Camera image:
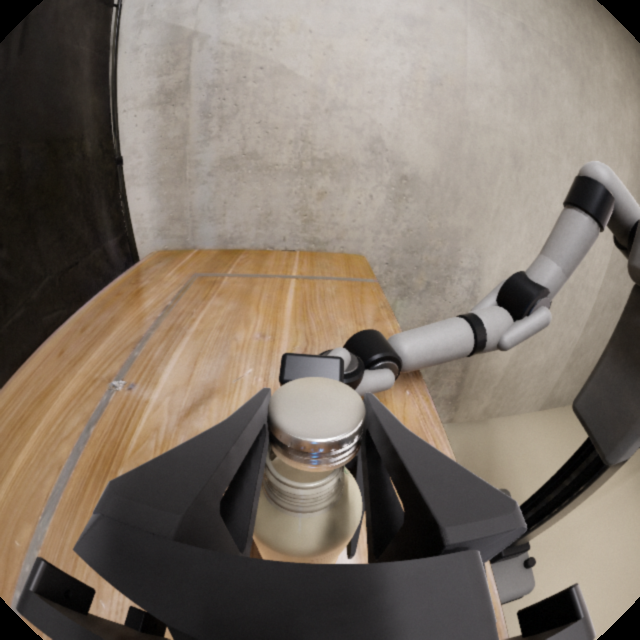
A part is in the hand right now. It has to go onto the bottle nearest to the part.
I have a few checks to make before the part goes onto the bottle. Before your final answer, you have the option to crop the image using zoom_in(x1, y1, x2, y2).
zoom_in(230, 370, 420, 560)
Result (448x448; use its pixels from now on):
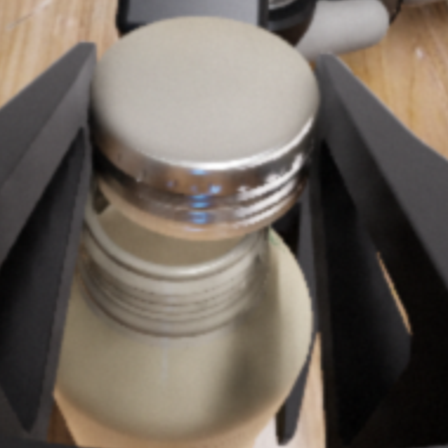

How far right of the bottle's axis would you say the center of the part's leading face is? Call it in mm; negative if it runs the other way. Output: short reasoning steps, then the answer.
Leading end at (201, 151), bottle at (175, 193)
Gap along the axis ≈ 4.7 mm
Pushed straight on, it lands at (199, 166)
Its miss has a component of 22.3 px right
Scale that way ≈ 5.65 px/mm
Offset = 22.3 / 5.65 = 3.9 mm
Answer: 3.9

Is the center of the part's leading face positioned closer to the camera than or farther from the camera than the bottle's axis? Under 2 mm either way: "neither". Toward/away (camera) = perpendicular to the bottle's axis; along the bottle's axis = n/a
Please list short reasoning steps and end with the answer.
Leading end at (201, 151), bottle at (175, 193)
Gap along the axis ≈ 4.7 mm
Pushed straight on, it lands at (199, 166)
Its miss has a component of 27.8 px farther from the camera
Scale that way ≈ 4.52 px/mm
Offset = 27.8 / 4.52 = 6.2 mm
Answer: Farther

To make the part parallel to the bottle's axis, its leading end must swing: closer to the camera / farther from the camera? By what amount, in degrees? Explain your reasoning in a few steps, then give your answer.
If it were straight, the part would be seen about 37° from end-on
It's seen about 42° from end-on
Its top leans 42 - 37 = 5° farther from the camera, so its leading end points closer to the camera
Answer: Farther, 5°

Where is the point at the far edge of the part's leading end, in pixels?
(205, 79)

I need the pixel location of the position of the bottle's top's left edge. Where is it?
(80, 183)

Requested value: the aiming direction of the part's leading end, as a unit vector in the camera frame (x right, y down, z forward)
[-0.05, 0.90, 0.43]

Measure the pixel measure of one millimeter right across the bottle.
5.7

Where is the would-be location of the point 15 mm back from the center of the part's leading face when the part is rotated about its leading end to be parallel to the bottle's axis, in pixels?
(206, 96)

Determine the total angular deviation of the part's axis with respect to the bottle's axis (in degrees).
5°
